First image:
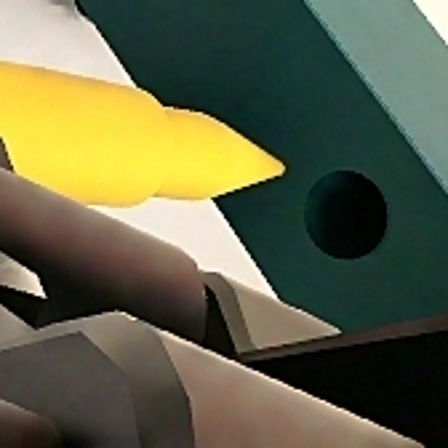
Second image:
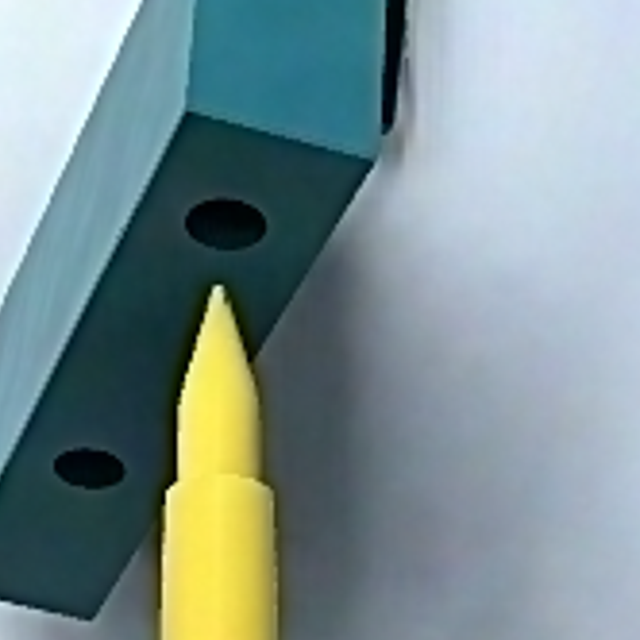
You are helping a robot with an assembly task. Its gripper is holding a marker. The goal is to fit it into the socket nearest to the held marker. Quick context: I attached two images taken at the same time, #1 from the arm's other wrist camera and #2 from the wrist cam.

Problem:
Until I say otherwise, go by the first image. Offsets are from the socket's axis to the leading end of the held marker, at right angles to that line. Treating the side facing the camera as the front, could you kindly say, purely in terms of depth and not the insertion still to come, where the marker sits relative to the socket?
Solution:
Behind it

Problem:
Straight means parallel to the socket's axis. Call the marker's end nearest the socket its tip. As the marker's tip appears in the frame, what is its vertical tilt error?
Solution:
Tip tilted down

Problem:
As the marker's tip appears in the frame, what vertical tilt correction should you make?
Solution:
Tip tilted up

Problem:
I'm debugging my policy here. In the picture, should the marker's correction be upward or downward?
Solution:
Downward

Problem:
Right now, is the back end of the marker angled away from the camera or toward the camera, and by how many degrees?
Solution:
Away from the camera, 10.6 degrees
